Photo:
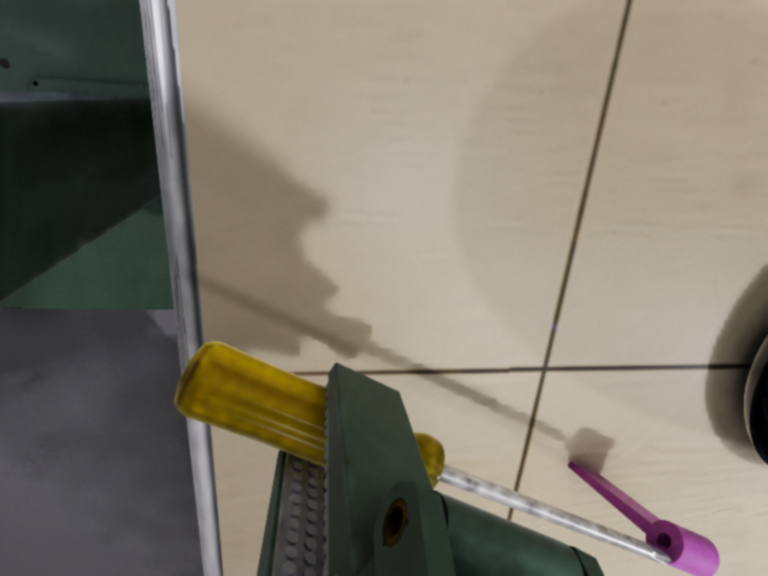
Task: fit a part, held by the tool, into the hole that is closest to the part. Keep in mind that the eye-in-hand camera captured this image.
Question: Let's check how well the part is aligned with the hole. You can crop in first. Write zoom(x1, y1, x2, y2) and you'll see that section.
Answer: zoom(630, 476, 730, 576)
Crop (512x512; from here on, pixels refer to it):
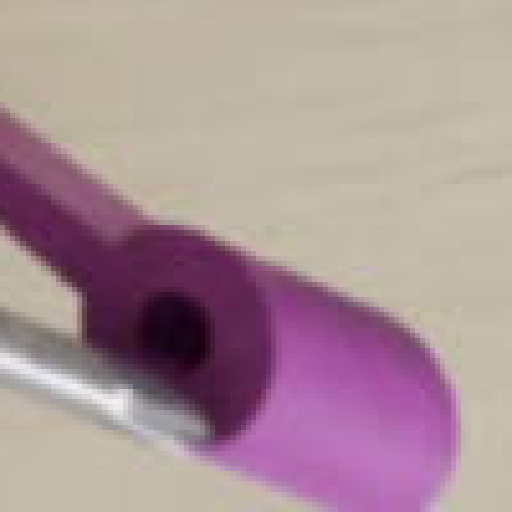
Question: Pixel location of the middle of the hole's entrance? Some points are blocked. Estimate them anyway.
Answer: (173, 333)
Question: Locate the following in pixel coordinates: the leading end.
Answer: (206, 434)
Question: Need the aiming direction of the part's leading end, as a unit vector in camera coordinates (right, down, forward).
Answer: [0.84, 0.44, 0.32]
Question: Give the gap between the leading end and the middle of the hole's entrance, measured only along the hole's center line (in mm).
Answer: 0.6
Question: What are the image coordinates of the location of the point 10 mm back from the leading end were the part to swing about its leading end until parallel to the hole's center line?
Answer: (126, 402)
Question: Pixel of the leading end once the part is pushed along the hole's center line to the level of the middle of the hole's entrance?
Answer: (211, 436)
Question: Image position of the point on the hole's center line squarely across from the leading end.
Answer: (168, 331)
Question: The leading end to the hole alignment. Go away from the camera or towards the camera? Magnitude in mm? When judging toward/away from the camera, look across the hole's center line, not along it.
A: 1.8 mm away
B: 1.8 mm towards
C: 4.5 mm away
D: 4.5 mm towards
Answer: C
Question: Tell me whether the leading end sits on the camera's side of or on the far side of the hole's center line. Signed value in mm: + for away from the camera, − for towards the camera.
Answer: -4.5
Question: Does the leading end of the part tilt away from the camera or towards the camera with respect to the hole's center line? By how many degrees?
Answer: 0°
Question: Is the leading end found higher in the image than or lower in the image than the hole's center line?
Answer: Lower
